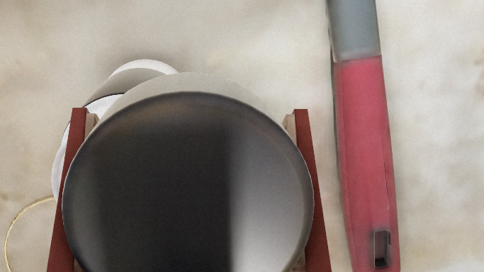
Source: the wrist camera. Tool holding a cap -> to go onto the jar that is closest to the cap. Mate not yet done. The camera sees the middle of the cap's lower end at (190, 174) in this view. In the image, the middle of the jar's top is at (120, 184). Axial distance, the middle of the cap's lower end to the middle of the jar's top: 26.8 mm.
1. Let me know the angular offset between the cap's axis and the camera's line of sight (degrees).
23°
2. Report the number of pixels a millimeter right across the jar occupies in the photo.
3.3
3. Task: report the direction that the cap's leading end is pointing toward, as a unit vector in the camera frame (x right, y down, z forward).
[-0.08, -0.32, 0.94]
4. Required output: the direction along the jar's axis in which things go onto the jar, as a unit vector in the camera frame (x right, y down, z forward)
[-0.08, -0.32, 0.95]
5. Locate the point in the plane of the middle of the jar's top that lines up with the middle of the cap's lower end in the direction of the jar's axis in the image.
(190, 140)
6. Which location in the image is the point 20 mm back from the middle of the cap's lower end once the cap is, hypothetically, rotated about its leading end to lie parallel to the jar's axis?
(190, 212)
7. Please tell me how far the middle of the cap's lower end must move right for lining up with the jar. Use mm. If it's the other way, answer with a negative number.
-17.9
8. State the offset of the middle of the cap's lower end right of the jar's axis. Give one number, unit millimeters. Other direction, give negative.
17.9
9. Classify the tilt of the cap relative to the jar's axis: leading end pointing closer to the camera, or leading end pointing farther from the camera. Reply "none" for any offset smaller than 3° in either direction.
none
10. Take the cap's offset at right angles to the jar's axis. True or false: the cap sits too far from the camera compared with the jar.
False
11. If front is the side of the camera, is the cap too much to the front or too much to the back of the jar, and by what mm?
Too much to the front, 18.2 mm.
